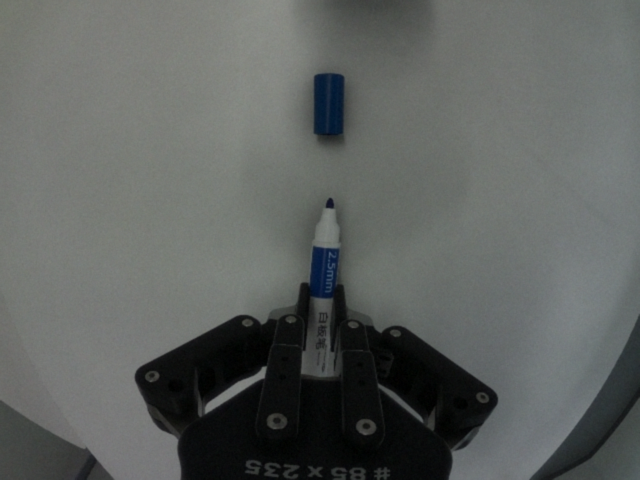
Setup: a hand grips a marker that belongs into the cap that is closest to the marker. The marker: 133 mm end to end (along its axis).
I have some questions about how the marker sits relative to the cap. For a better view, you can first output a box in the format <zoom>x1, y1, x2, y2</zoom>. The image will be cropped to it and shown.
<zoom>250, 100, 400, 250</zoom>
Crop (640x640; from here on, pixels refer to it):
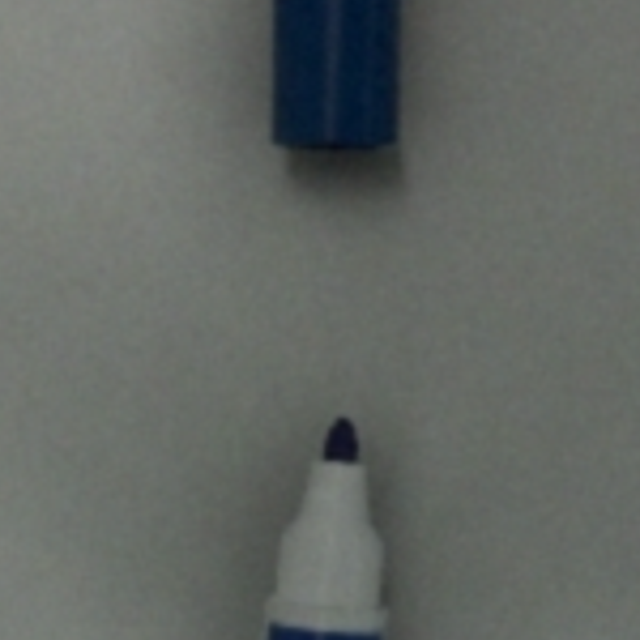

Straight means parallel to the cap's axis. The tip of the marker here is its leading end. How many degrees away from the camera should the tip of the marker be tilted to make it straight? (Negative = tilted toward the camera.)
-14°

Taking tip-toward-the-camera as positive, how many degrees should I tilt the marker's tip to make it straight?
14 degrees

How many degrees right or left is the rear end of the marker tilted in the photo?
4° left.

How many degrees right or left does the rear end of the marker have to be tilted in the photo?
4° right.

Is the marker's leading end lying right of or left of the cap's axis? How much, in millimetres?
right, 1.8 mm
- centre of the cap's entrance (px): (335, 147)
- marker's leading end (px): (344, 417)
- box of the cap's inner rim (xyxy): [280, 144, 390, 150]
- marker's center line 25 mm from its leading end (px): (326, 610)
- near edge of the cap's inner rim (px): (334, 145)
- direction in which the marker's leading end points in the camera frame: [0.09, -0.99, -0.07]
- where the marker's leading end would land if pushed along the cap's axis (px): (349, 147)
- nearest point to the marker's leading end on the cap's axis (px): (330, 416)
